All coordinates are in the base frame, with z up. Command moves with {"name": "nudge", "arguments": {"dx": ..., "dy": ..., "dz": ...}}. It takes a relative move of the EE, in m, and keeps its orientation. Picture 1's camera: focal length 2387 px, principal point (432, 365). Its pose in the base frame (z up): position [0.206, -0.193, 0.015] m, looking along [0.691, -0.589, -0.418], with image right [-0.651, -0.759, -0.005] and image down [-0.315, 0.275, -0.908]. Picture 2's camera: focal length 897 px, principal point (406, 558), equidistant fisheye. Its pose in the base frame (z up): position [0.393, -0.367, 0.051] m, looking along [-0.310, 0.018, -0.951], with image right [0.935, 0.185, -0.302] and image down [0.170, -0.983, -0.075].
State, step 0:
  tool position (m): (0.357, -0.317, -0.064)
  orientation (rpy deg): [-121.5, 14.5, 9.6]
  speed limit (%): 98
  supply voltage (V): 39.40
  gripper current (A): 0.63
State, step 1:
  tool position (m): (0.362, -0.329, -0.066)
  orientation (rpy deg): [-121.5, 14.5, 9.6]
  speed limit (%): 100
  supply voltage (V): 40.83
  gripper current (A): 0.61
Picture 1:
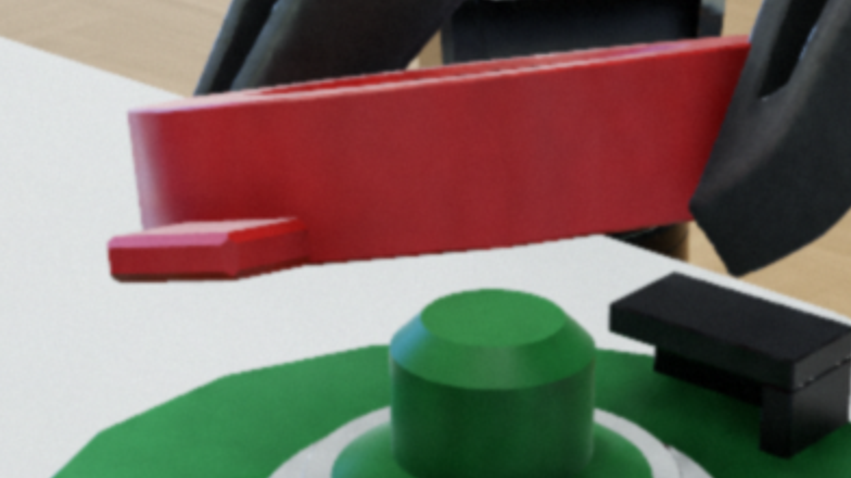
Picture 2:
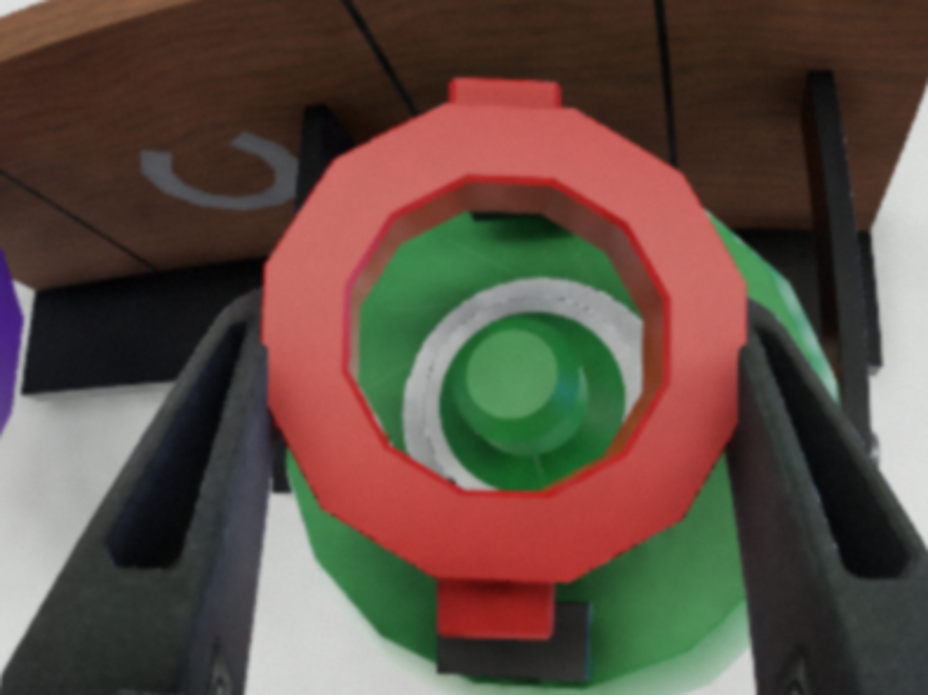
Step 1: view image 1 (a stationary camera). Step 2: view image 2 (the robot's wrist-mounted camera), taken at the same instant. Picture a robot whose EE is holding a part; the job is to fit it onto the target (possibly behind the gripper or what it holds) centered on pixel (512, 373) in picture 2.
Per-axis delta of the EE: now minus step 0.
(0.005, -0.012, -0.002)
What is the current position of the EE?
(0.362, -0.329, -0.066)
